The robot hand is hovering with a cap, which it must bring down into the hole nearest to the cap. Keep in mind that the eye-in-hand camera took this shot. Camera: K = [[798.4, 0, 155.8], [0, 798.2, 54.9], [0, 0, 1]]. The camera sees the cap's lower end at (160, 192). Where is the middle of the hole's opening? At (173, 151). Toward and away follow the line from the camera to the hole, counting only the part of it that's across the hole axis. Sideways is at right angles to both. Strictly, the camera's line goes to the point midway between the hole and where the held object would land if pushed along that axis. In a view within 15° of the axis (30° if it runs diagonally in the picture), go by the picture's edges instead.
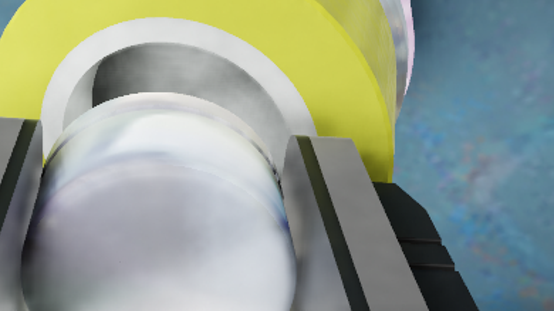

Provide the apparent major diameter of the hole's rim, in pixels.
239 px
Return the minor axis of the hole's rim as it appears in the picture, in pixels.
200 px
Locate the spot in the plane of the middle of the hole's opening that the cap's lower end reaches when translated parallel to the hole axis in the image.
(172, 171)
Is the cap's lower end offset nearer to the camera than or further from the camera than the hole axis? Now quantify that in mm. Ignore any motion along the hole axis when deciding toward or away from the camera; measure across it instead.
further, 2.8 mm
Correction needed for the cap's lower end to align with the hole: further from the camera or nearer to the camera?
nearer
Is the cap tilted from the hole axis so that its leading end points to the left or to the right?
left
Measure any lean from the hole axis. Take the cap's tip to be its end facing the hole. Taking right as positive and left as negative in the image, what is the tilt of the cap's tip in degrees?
-14°
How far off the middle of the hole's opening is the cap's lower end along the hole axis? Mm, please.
5.8 mm
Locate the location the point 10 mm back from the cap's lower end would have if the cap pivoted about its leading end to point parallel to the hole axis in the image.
(136, 235)
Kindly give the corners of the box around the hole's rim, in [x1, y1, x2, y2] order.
[63, 41, 294, 251]
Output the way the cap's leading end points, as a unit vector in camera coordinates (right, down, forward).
[0.02, -0.36, 0.93]
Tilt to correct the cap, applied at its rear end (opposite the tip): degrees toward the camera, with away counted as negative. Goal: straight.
-7°
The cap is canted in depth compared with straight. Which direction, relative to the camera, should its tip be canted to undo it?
Toward the camera
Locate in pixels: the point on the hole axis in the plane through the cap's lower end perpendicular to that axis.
(162, 172)
